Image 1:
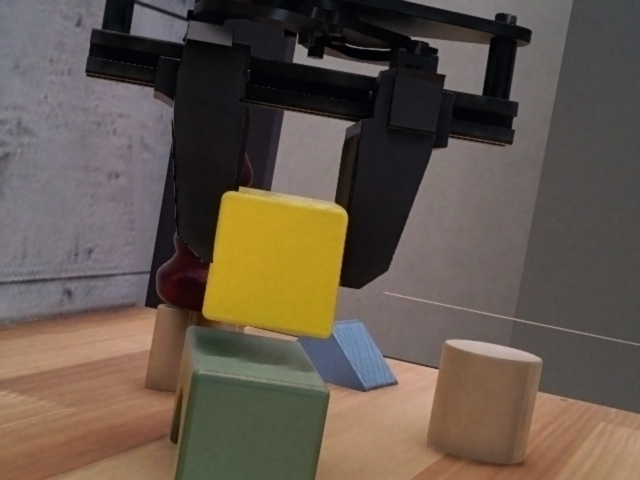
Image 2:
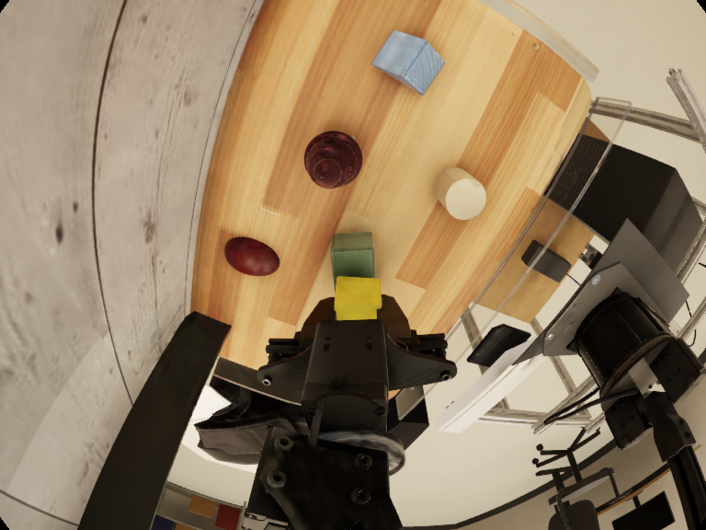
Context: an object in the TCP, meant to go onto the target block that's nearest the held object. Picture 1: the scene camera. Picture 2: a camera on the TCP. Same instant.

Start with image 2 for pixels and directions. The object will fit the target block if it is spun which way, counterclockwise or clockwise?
counterclockwise
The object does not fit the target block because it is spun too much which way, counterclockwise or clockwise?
clockwise
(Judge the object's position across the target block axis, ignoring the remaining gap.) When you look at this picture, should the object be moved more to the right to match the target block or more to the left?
left
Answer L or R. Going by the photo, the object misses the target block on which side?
R
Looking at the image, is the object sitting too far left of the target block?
No
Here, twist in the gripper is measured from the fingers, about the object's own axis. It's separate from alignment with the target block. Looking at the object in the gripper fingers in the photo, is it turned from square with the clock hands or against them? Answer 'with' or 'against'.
with
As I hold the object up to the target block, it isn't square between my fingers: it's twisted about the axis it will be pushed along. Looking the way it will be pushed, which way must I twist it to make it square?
Counterclockwise
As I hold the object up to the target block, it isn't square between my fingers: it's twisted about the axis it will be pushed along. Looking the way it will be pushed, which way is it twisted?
Clockwise
